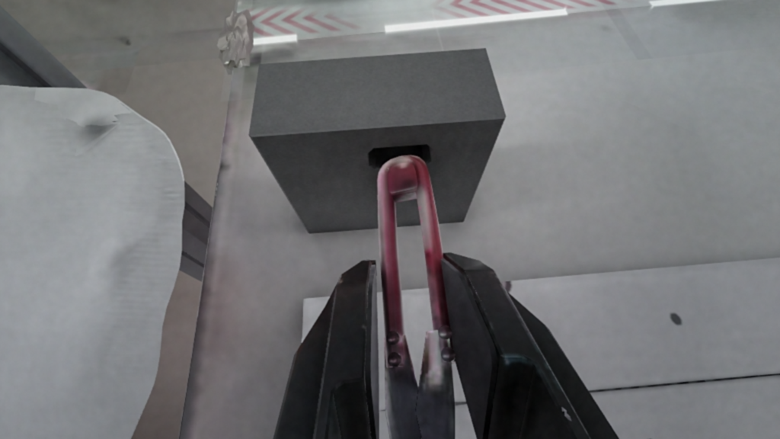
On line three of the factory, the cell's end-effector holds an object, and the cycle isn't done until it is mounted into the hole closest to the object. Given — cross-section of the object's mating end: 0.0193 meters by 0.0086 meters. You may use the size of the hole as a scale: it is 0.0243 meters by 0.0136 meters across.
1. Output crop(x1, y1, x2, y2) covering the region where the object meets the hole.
crop(230, 120, 520, 410)
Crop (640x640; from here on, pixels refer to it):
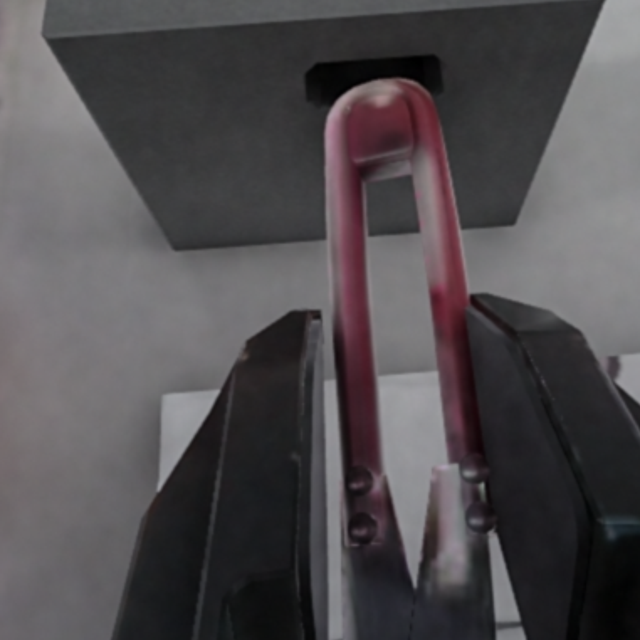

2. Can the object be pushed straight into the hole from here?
No. Roll the object 13.3 degrees clockwise, as seen from its rear end. Then guide it straight in.

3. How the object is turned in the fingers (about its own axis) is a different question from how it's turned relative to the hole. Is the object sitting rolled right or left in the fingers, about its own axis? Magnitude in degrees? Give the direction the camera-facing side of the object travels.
13.2 degrees left
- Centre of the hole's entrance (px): (375,83)
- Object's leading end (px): (379,88)
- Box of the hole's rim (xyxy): [302, 54, 447, 110]
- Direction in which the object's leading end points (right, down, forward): [-0.06, -0.89, 0.46]
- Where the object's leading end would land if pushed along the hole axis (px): (379,82)
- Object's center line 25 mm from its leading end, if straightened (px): (393,219)
